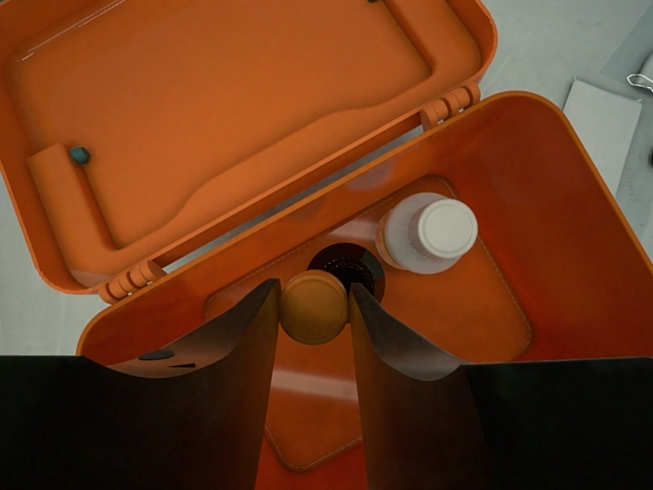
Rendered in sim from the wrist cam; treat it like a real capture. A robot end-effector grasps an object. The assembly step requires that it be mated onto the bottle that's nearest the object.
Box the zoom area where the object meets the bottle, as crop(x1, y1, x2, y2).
crop(190, 220, 400, 430)
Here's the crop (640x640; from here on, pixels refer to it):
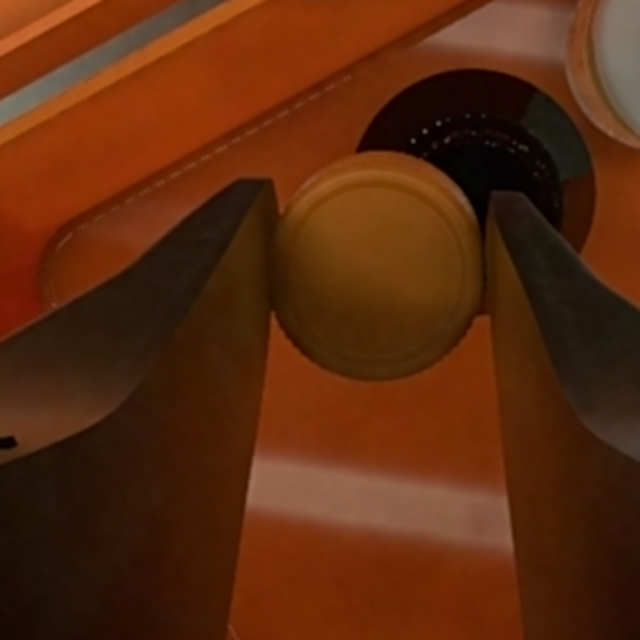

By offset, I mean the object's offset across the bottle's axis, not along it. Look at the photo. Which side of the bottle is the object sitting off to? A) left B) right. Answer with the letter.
A

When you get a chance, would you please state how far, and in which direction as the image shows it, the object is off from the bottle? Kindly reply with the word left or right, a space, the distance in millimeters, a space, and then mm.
left 14 mm

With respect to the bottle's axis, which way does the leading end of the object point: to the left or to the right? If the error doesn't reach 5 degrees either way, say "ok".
ok

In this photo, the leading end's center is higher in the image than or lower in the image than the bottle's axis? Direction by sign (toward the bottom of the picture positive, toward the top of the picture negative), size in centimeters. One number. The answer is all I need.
0.5

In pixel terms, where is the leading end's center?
(379, 254)

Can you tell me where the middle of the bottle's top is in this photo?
(478, 210)

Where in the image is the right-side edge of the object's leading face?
(482, 254)

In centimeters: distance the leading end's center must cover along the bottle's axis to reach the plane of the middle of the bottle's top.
Can't tell exactly from nearly end-on: probably 0 to 1.8 cm. A side view would help.

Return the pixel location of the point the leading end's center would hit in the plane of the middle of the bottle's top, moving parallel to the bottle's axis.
(384, 244)

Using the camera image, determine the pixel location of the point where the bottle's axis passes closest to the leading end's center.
(480, 218)

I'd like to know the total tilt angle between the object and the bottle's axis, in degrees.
1 degree
